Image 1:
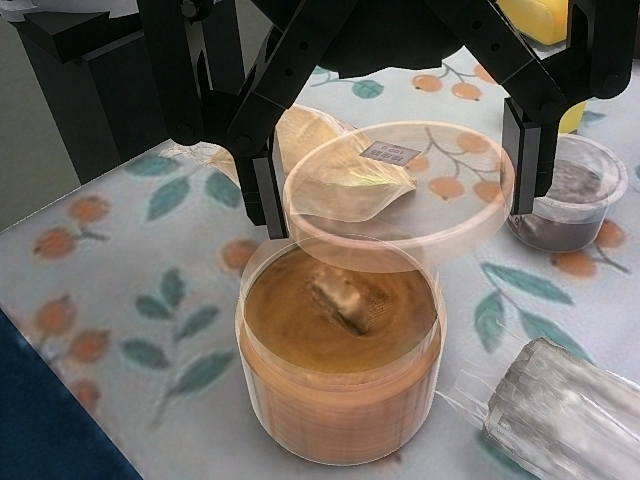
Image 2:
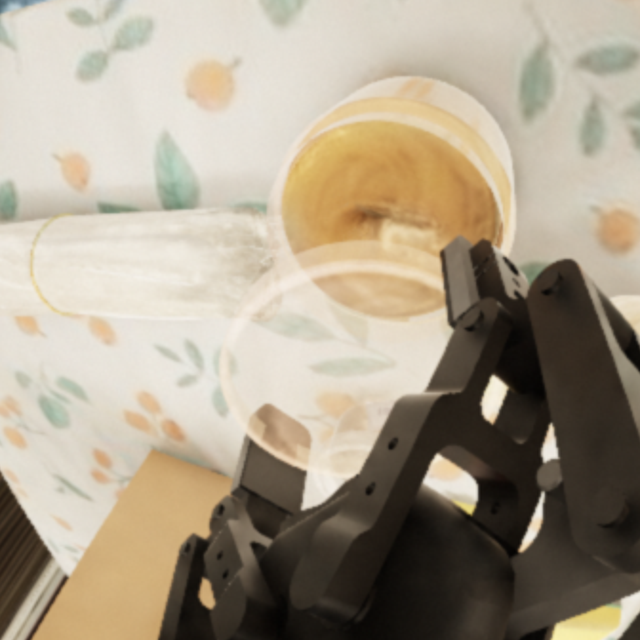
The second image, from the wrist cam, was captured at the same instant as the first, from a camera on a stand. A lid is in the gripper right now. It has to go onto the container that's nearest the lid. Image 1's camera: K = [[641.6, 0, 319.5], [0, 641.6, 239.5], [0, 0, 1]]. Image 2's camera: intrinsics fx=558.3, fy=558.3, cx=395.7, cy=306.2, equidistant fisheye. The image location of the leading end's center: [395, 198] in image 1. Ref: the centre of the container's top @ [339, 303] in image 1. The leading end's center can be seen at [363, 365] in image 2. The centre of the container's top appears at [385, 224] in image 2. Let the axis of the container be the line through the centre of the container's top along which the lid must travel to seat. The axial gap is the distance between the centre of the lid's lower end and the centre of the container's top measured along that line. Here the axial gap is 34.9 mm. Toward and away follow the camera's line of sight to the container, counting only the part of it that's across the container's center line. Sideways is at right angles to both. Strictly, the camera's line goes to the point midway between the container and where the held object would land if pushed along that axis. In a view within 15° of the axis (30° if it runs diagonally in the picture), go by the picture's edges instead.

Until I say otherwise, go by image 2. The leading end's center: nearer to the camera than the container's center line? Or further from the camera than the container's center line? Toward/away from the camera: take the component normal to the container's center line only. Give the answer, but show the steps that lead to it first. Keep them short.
Image 2: leading end at [363, 365], container at [385, 224]
Image 1: leading end at [395, 198], container at [339, 303]
Let g be the gap along the axis, d the offset away from image 2's camera, and s the offset to the right in image 2
s ≈ 10.0 mm
In image 2 it looks 40.1 mm out along the axis: 0.43 g + 0.9 d - 0.06 s = 40.1
In image 1 it looks 38.0 mm out along the axis: 0.6 g + 0.35 d + 0.72 s = 38.0
Solving: g = 34.6 mm, d = 28.7 mm
Final answer: further
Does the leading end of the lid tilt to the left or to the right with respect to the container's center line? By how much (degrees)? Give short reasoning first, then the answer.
Leading end at [363, 365]
10 mm back along its center line: [363, 387]
If it were straight, that would be at [355, 386]
The difference has a component of 7.7 px to the right
At about 3.54 px/mm, that's 7.7 / 3.54 = 2.2 mm
Its rear end leans asin(2.2 / 10) = 13° that way, so its leading end points to the left
Final answer: left, 13°
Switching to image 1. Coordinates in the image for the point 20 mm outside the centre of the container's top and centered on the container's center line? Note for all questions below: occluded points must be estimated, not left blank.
[338, 270]
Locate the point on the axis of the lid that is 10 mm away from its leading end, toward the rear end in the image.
[393, 175]
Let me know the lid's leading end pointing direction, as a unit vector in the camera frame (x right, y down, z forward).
[0.17, 0.78, 0.60]
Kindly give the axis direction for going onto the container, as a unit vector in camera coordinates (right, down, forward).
[0.03, 0.67, 0.74]
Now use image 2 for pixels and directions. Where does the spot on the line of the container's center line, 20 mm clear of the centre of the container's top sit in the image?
[372, 251]
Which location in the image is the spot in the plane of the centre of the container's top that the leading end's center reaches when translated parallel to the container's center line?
[385, 304]
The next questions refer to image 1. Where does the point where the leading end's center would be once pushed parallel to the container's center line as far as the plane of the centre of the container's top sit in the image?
[390, 260]
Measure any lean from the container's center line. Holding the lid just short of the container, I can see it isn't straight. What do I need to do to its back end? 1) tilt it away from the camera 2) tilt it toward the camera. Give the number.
2
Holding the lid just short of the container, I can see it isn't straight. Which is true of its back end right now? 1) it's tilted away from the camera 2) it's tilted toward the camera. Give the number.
1
